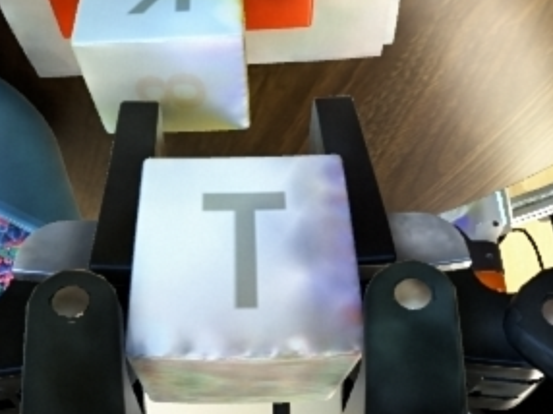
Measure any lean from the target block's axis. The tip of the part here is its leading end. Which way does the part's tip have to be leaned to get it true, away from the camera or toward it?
Toward

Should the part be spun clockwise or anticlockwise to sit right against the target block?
anticlockwise

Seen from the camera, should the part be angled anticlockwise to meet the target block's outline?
Yes

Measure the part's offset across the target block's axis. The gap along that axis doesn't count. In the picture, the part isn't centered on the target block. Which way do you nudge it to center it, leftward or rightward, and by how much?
Leftward, 13.1 mm

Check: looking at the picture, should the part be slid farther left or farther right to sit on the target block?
Farther left

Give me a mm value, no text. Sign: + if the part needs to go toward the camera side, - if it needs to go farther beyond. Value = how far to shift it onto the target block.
2.7

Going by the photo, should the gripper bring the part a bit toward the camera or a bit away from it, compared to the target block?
A bit toward the camera, 2.7 mm.
